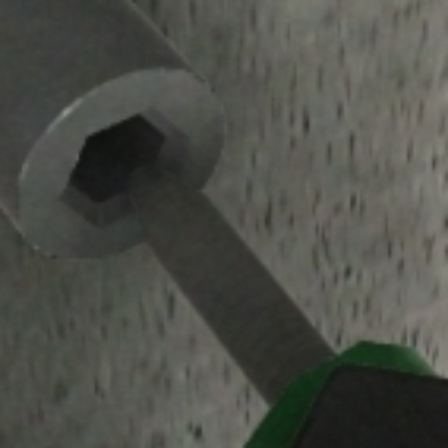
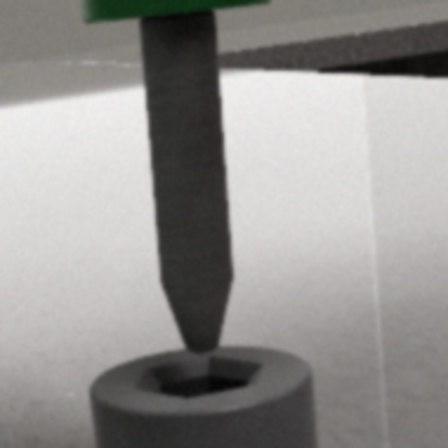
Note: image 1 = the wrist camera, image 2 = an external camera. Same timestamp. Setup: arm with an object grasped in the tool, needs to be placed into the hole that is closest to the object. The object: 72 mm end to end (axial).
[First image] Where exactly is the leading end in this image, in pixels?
(141,175)
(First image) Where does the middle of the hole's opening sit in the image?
(125,168)
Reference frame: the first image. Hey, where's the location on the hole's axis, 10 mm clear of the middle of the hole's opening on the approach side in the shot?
(181,234)
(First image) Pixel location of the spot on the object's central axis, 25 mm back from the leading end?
(285,358)
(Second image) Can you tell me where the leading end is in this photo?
(202,349)
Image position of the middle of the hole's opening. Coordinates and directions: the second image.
(198,376)
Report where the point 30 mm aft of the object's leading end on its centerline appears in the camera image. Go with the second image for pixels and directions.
(178,36)
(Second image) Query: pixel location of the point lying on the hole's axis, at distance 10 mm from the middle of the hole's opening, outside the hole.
(188,278)
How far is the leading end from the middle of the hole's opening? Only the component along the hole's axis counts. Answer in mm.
3.2 mm
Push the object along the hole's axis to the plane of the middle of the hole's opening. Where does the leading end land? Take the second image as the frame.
(205,380)
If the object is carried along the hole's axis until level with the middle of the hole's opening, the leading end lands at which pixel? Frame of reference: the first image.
(123,155)
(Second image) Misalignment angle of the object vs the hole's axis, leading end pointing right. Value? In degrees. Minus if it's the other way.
-1
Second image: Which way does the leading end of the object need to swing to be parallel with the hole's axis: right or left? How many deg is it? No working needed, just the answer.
right, 1°
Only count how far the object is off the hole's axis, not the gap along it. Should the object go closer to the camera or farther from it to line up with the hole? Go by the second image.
Farther
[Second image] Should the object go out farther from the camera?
Yes
